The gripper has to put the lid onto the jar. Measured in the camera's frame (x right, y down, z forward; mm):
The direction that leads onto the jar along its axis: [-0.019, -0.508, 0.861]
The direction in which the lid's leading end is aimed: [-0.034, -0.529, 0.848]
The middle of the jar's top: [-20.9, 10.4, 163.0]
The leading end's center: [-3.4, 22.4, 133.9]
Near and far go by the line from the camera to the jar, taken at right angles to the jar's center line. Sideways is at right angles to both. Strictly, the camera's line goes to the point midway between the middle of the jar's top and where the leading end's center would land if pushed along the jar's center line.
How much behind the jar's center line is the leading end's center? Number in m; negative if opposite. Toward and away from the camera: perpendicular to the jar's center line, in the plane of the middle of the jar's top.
-0.0063
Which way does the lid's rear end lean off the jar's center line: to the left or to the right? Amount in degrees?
1 degree right
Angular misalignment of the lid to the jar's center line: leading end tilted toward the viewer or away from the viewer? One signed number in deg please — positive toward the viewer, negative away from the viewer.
+1
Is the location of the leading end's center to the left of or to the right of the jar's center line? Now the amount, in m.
0.0163 m right
